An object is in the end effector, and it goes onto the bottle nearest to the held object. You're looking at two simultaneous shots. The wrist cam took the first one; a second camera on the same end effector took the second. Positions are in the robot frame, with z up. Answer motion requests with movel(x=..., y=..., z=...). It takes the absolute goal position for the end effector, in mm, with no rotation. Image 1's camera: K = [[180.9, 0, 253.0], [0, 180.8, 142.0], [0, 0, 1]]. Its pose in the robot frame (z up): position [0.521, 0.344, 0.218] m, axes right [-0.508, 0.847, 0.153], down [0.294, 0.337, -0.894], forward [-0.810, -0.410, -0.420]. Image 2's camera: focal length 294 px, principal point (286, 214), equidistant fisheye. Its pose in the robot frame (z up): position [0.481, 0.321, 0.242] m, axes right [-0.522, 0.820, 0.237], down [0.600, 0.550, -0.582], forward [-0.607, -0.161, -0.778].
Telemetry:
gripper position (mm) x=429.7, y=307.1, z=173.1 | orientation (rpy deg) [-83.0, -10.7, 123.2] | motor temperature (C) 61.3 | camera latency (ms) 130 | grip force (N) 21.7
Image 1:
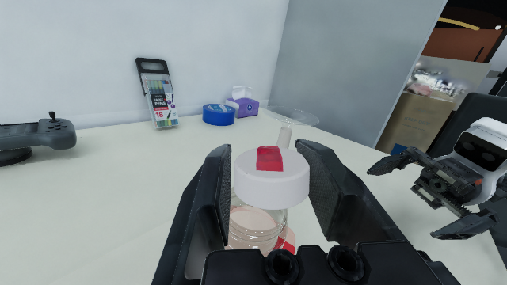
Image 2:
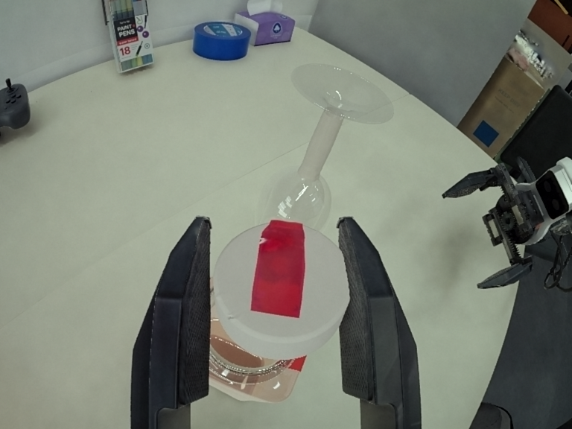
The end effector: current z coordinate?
173.1

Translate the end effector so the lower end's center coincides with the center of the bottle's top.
movel(x=438.1, y=303.8, z=163.3)

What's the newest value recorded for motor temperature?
61.3 C
